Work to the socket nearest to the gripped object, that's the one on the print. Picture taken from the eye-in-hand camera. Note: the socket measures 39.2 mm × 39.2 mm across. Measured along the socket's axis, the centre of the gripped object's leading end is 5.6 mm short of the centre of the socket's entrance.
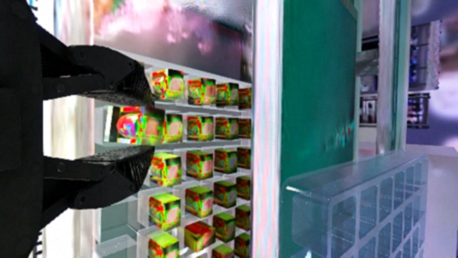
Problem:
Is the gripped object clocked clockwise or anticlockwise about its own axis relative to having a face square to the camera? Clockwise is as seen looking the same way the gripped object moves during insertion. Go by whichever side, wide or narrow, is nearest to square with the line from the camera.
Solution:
Clockwise
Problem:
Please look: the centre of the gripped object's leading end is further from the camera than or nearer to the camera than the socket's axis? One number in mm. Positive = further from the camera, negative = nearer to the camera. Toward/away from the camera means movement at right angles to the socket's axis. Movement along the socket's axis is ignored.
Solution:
-4.5
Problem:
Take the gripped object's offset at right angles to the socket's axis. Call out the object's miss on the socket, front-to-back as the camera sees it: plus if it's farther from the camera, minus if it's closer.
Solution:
-4.5 mm
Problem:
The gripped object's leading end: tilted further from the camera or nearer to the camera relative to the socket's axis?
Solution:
Nearer
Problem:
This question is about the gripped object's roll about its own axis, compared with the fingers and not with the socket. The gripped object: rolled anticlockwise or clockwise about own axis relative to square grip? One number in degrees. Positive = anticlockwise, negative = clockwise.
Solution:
-7
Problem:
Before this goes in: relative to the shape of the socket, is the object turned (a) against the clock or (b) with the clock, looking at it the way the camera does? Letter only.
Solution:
b
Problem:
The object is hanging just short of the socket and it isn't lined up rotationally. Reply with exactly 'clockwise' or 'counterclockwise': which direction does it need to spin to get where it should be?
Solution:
counterclockwise
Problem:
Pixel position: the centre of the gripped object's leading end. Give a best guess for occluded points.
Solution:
(122, 126)
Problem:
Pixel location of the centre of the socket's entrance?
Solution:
(124, 126)
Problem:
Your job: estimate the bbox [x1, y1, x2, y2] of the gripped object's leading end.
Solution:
[104, 110, 138, 140]
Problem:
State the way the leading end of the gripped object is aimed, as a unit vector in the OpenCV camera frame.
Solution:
[-0.80, -0.02, 0.60]
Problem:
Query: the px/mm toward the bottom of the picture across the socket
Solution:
1.0
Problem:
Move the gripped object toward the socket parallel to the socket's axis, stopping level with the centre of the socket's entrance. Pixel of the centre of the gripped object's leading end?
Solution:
(120, 125)
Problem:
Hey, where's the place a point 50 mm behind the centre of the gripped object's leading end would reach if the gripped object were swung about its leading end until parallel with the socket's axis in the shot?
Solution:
(146, 127)
